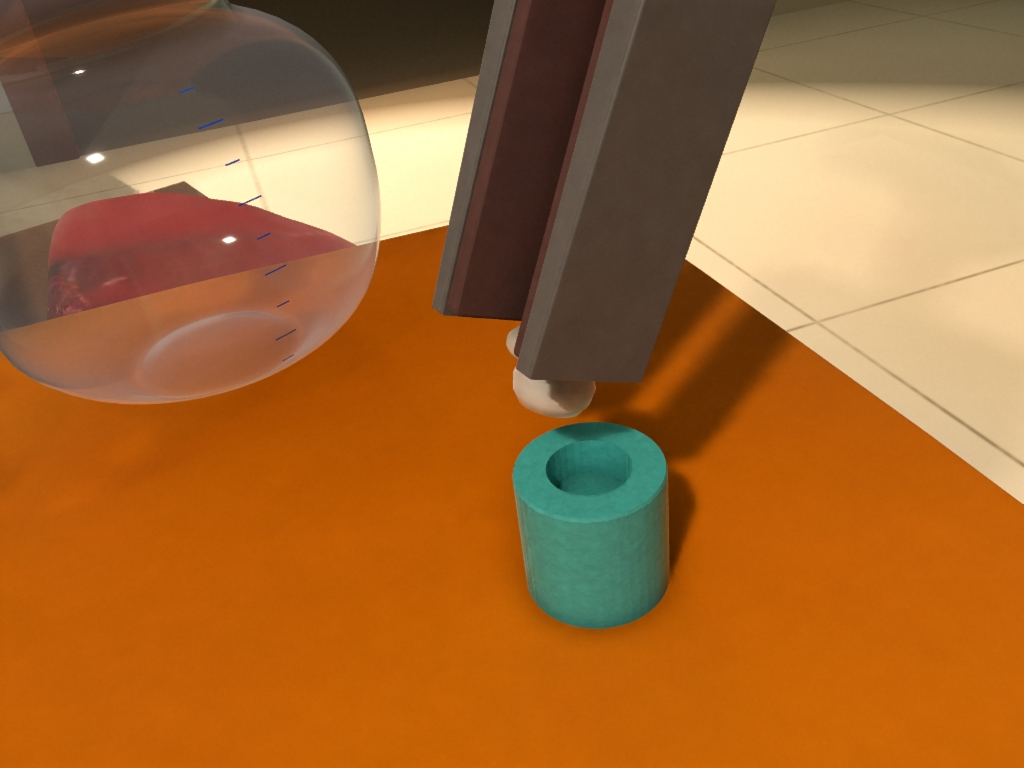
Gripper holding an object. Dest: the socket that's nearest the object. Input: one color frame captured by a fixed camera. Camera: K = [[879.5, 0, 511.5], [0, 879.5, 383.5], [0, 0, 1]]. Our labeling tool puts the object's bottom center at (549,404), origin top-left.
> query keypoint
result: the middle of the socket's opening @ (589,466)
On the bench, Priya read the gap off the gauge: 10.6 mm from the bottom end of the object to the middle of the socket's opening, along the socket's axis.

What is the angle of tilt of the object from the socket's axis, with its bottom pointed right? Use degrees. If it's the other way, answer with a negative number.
-17
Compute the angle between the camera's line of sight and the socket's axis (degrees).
51 degrees
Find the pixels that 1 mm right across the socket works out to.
6.2
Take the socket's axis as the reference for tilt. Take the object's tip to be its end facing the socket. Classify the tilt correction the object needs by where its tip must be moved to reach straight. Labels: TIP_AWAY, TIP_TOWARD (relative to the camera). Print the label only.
TIP_AWAY
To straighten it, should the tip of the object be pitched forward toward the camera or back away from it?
The tip should be pitched back away from the camera.
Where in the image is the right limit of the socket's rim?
(632,463)
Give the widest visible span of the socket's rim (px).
87 px
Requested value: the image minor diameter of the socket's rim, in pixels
55 px
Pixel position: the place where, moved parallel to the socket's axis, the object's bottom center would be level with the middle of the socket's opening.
(554,456)
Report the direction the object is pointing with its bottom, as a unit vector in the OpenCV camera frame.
[-0.19, 0.91, 0.36]
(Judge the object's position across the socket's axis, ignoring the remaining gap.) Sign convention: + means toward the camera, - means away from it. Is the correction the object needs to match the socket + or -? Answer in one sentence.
The correction is +.
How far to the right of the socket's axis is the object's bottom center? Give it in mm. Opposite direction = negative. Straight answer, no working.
-5.4
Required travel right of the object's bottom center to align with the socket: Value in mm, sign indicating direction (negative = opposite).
5.4
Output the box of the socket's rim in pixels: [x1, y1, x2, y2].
[545, 440, 632, 495]
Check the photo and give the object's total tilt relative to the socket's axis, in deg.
21 degrees
